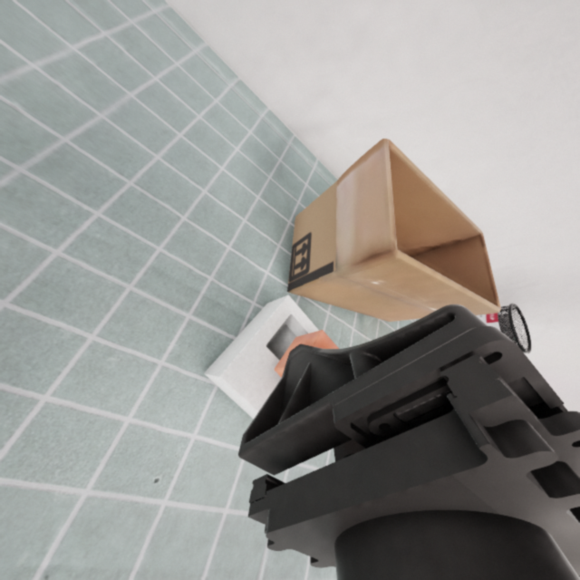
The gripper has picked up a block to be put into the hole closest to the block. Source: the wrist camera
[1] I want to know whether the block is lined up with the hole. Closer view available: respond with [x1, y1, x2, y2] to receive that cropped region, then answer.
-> [210, 310, 390, 490]
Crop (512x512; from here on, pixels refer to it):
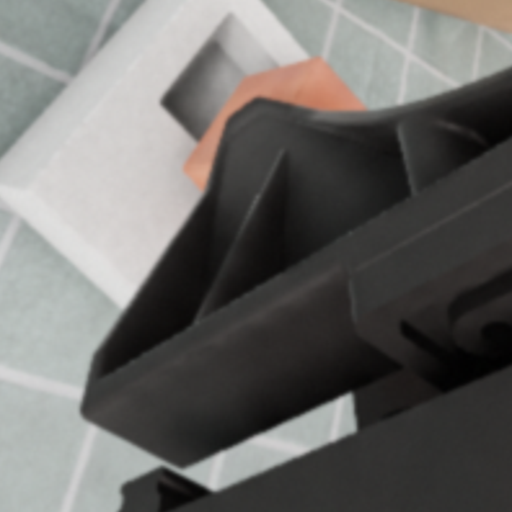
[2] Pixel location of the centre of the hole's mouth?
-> (236, 97)
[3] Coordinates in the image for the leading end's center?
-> (253, 161)
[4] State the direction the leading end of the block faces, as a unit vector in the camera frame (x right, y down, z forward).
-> [-0.57, 0.31, 0.76]
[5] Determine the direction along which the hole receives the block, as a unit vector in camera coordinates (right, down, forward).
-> [-0.56, 0.24, 0.80]
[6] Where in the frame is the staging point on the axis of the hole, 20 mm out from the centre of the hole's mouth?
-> (278, 94)
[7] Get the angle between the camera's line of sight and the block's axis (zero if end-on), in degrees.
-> 37°
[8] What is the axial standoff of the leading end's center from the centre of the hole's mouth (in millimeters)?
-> 2.0 mm
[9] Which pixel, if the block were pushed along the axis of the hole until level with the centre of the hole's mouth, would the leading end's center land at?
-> (249, 161)
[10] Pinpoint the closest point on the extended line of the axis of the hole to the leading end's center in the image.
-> (240, 96)
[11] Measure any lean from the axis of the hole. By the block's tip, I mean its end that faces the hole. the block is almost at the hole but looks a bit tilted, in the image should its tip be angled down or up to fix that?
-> its tip should be angled up.
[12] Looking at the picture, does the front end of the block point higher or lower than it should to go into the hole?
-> lower
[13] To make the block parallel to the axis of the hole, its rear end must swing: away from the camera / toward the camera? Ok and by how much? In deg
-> toward, 1°
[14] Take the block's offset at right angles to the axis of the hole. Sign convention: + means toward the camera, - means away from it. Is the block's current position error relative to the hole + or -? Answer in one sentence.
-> The error is -.
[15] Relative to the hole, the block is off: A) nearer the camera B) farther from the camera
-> B
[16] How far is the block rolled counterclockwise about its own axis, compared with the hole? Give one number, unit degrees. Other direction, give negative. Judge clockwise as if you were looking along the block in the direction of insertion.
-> -1
